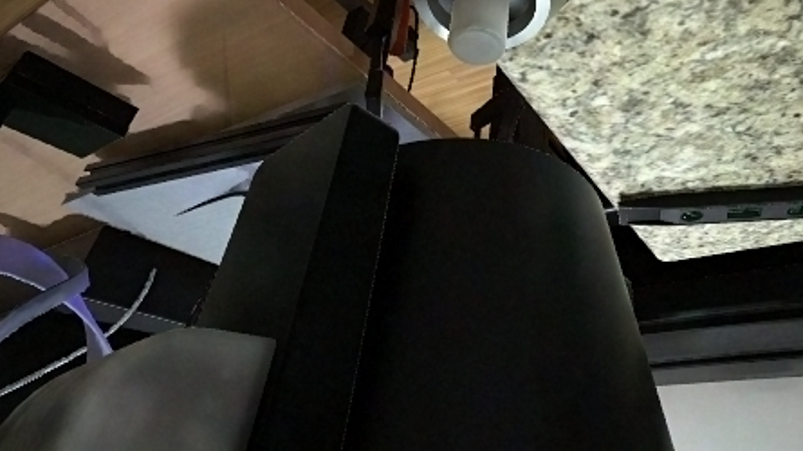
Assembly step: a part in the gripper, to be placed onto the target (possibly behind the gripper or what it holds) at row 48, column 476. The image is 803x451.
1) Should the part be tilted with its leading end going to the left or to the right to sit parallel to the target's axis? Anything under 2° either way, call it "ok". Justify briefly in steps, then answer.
Leading end at (453, 246)
20 mm back along its center line: (458, 367)
If it were straight, that would be at (438, 377)
The difference has a component of 18.1 px to the right
At about 7.1 px/mm, that's 18.1 / 7.1 = 2.5 mm
Its rear end leans asin(2.5 / 20) = 7° that way, so its leading end points to the left
Answer: right

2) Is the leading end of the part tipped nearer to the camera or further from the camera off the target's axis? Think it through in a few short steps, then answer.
If it were straight, the part would be seen about 68° from end-on
It's seen about 56° from end-on
Its rear end leans 68 - 56 = 12° nearer to the camera, so its leading end points further from the camera
Answer: further

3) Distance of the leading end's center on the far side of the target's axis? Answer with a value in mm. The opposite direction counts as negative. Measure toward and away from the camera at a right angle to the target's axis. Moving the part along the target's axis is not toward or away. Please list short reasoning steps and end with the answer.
Leading end at (453, 246), target at (476, 48)
Gap along the axis ≈ 39.9 mm
Pushed straight on, it lands at (474, 69)
Its miss has a component of 20.4 px further from the camera
Scale that way ≈ 3.29 px/mm
Offset = 20.4 / 3.29 = 6.2 mm
Answer: +6.2

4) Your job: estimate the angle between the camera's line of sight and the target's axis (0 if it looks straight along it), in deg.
46°
